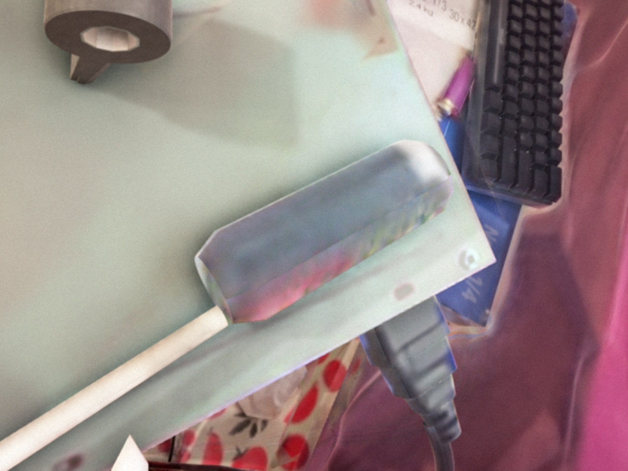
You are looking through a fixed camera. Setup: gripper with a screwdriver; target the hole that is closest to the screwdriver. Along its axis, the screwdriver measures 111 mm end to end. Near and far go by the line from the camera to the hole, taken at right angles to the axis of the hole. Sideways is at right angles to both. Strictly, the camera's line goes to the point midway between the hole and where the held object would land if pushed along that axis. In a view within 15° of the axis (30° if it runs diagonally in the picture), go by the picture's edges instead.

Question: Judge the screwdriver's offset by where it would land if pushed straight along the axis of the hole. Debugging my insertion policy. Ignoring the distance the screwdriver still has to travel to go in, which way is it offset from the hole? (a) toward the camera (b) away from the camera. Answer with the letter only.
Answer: a
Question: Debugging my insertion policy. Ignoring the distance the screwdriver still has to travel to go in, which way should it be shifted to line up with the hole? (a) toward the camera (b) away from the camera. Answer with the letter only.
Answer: b
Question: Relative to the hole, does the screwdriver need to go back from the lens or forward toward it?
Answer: Back from the lens, 4.4 mm.
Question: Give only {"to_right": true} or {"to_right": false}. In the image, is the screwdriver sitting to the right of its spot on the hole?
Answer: {"to_right": true}
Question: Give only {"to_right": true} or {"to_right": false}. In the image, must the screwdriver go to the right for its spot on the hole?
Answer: {"to_right": false}
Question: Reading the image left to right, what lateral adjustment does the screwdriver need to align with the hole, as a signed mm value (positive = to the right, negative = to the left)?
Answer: -4.6 mm
